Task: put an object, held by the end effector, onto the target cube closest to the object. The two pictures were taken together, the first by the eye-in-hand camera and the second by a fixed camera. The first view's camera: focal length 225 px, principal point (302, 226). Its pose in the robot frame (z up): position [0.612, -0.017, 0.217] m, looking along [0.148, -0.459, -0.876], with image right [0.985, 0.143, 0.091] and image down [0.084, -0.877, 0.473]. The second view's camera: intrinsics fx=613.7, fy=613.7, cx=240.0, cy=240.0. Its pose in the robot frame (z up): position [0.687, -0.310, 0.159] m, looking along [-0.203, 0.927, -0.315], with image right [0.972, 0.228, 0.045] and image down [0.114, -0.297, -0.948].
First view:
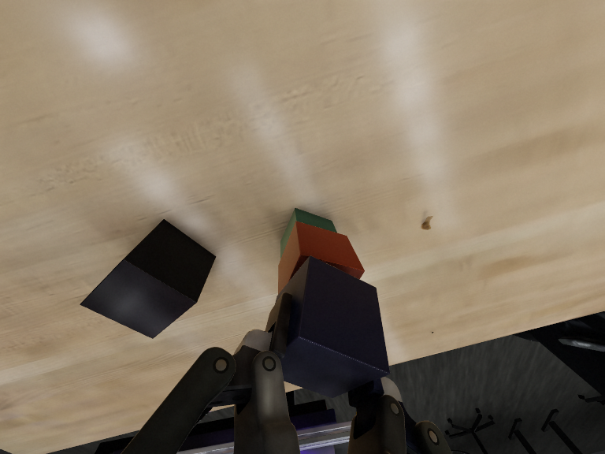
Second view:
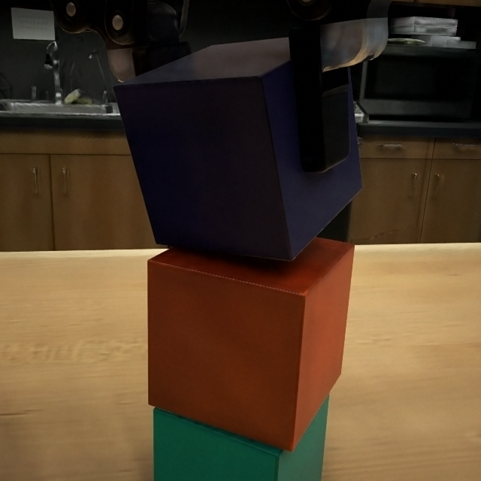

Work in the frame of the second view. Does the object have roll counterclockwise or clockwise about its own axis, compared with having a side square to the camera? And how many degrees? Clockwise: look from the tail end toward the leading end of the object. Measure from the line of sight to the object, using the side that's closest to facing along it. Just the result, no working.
Clockwise, 35°

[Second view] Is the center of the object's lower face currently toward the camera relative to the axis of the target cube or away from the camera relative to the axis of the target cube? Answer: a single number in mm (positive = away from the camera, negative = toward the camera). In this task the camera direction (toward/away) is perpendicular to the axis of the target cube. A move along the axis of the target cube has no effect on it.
+7

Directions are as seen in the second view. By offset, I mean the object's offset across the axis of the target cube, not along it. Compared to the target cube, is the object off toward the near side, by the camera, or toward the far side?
Toward the far side, 7 mm.

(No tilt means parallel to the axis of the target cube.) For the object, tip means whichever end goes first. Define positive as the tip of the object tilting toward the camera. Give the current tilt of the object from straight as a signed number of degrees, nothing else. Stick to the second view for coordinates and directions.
-8

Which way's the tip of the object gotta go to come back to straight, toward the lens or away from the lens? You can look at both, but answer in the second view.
Toward

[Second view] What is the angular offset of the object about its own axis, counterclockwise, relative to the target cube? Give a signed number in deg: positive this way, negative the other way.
-8

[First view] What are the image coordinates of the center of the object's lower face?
(323, 291)

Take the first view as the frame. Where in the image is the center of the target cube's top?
(320, 289)

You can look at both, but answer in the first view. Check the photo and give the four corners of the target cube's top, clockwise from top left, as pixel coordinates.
(300, 254), (366, 271), (336, 318), (277, 306)

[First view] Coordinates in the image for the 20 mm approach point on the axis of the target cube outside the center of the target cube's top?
(325, 311)

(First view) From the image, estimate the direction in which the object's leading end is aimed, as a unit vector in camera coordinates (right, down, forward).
[0.13, -0.59, 0.79]

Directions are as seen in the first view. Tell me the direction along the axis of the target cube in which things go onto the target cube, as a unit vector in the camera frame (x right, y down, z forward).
[-0.09, -0.47, 0.88]

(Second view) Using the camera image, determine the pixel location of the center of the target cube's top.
(257, 250)

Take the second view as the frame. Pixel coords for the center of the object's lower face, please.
(261, 216)

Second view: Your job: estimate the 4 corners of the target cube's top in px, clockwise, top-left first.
(144, 259), (222, 219), (356, 243), (305, 295)

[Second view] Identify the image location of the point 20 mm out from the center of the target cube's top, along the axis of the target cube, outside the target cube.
(260, 188)

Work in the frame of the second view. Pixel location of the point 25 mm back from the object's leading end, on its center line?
(247, 141)

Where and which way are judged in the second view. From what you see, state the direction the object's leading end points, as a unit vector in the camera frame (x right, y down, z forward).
[0.19, 0.88, 0.43]

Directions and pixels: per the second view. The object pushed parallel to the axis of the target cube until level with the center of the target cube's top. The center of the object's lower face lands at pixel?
(260, 244)

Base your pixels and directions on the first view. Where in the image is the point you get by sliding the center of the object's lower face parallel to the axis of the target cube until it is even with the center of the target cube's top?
(321, 282)
